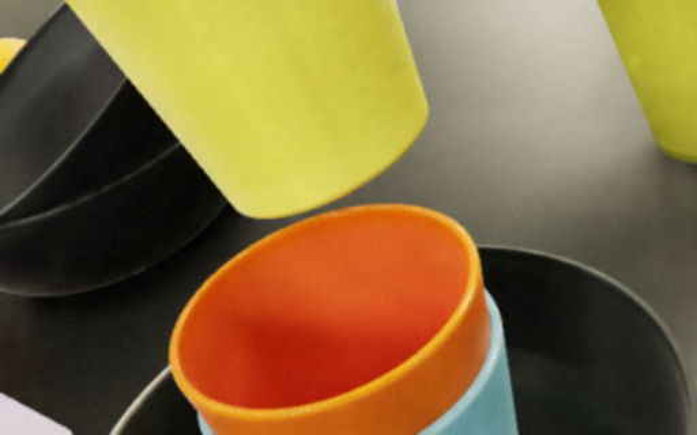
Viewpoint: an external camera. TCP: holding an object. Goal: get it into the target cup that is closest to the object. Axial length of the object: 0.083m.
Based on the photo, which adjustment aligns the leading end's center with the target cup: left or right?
left
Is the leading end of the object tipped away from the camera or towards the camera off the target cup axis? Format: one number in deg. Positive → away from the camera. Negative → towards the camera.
-6
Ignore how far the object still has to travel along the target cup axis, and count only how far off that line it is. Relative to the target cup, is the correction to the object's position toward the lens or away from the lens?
Toward the lens
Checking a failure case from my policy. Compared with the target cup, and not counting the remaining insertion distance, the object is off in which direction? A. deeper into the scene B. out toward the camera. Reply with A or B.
A
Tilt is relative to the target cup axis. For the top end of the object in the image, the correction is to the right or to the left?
right
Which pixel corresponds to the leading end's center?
[331, 157]
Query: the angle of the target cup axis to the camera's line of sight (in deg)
57
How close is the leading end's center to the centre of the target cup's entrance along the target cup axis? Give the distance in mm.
17.9 mm
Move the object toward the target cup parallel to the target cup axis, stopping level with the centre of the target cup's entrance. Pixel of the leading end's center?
[353, 214]
